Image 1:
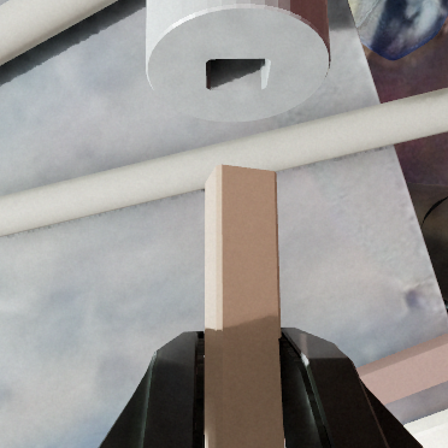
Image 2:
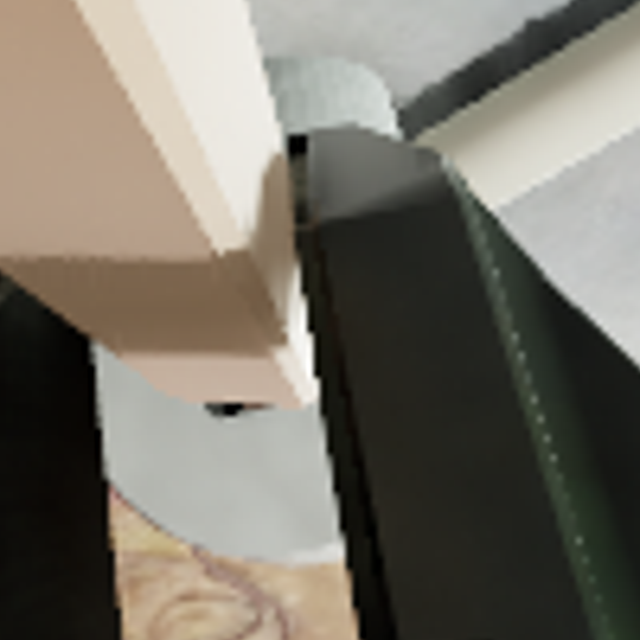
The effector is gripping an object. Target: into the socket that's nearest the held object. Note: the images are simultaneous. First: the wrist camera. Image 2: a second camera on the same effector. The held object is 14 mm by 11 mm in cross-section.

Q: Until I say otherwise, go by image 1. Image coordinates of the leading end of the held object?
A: [240, 178]
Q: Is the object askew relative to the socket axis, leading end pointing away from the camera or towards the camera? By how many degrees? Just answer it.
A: 1.4 degrees away
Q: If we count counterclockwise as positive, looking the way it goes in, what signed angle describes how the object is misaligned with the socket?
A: -15.6°
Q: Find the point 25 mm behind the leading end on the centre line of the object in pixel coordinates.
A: [241, 285]
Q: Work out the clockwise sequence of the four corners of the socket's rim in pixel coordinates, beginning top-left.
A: [205, 59], [271, 58], [265, 89], [206, 90]
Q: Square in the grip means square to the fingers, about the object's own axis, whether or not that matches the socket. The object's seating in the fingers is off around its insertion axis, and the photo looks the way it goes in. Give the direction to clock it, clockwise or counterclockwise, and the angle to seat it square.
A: counterclockwise, 14.9°
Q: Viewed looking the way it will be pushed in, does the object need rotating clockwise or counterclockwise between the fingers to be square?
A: counterclockwise
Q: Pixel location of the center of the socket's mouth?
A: [237, 75]
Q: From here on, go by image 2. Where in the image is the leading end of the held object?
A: [243, 342]
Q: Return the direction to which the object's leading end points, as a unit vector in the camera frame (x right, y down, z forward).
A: [0.09, 0.24, 0.97]
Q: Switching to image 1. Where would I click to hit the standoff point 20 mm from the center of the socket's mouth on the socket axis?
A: [239, 150]
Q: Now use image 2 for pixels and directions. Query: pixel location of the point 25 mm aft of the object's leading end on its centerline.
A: [210, 293]
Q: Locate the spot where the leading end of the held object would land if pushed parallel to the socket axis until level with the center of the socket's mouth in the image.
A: [274, 386]
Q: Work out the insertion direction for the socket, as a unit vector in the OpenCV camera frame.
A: [0.11, 0.26, 0.96]
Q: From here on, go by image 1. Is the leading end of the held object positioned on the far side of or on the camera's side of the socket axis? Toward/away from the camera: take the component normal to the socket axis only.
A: Camera's side
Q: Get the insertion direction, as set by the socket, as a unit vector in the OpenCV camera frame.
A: [-0.01, -0.98, 0.19]
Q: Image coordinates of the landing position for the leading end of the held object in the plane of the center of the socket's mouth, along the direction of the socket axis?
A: [237, 64]
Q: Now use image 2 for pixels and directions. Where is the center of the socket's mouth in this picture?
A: [264, 350]
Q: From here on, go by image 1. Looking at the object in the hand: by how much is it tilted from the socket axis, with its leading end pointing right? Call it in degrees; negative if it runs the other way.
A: 0.7
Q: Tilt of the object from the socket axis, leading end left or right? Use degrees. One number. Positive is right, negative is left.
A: 0.7
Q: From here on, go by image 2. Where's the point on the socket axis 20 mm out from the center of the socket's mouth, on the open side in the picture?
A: [243, 317]
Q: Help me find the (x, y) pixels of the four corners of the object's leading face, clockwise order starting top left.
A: [172, 278], [324, 287], [316, 408], [161, 398]
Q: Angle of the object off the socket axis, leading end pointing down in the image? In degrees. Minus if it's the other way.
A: -1.2
